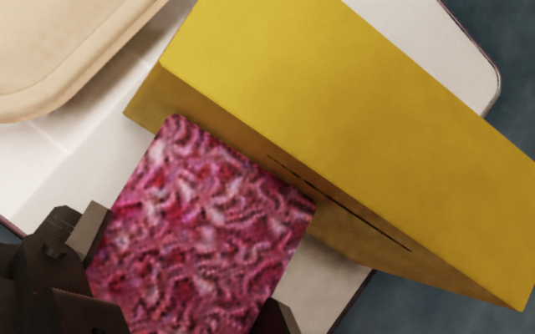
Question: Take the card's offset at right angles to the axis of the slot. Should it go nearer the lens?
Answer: Yes

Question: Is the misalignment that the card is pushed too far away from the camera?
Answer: Yes

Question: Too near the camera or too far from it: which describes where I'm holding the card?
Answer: Too far from it.

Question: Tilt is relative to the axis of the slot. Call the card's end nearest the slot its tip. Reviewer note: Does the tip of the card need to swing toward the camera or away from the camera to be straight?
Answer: The tip needs to swing 2.9° away from the camera.

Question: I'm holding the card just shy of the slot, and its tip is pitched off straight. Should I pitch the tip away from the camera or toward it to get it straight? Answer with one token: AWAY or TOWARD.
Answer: AWAY

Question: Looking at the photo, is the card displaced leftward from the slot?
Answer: Yes

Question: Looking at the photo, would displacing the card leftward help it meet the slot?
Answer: No
